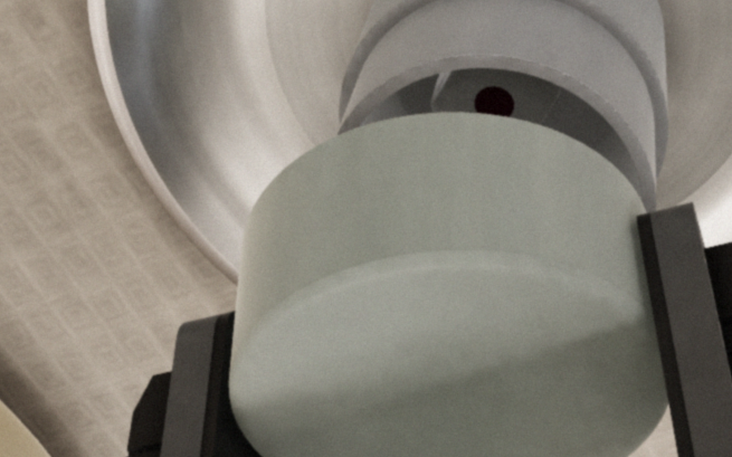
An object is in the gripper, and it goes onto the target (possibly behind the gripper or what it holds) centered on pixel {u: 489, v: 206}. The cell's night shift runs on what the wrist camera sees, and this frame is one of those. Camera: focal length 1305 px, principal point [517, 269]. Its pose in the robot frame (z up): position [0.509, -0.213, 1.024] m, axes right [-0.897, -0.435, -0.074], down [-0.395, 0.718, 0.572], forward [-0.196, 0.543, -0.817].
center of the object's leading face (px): [448, 260]
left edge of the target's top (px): [324, 174]
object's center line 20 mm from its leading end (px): [454, 390]
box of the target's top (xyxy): [325, 54, 656, 337]
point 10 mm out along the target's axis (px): [482, 247]
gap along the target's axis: 14 mm
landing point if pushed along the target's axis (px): [460, 203]
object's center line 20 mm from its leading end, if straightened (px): [428, 359]
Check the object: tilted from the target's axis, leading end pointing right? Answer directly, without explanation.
no
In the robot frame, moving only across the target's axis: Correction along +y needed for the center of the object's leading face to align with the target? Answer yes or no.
no
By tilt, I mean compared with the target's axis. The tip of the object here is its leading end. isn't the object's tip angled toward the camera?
yes
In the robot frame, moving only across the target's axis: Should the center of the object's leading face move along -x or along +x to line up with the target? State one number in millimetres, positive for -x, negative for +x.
4
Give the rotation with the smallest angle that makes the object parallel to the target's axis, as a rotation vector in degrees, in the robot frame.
[10, 14, 0]
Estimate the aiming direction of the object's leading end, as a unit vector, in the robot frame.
[0.23, -0.17, -0.96]
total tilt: 17°
